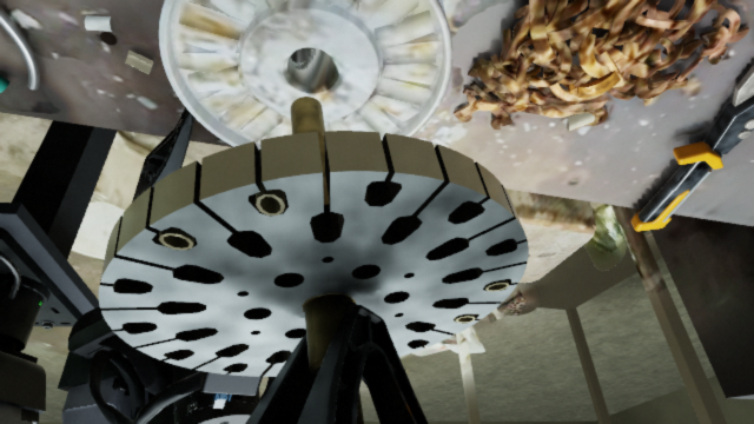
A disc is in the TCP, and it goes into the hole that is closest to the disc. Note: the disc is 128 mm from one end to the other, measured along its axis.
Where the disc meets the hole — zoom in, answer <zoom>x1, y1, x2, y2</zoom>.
<zoom>130, 0, 400, 270</zoom>
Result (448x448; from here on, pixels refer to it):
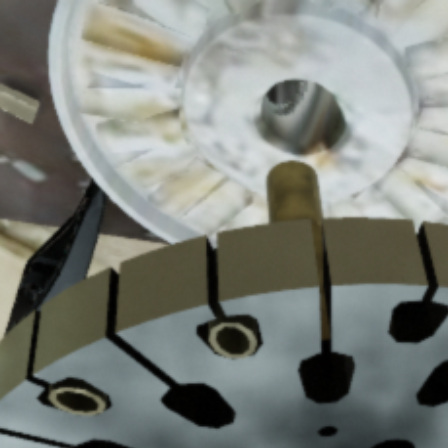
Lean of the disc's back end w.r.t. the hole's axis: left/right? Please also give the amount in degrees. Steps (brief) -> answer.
Leading end at (292, 180)
50 mm back along its center line: (309, 337)
If it were straight, that would be at (281, 339)
The difference has a component of 28.0 px right
At about 4.69 px/mm, that's 28.0 / 4.69 = 6.0 mm
Its back end leans asin(6.0 / 50) = 7° that way, so its leading end points left
Answer: 7 degrees right
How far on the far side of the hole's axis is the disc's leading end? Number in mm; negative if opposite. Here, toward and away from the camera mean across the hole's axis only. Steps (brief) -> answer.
Leading end at (292, 180), hole at (299, 118)
Gap along the axis ≈ 33.4 mm
Pushed straight in, it lands at (297, 97)
Its miss has a component of 20.9 px closer to the camera
Scale that way ≈ 2.98 px/mm
Offset = 20.9 / 2.98 = 7.0 mm
Answer: -7.0
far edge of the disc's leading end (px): (290, 200)
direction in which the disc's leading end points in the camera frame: [-0.16, -0.80, 0.58]
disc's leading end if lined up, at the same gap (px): (294, 201)
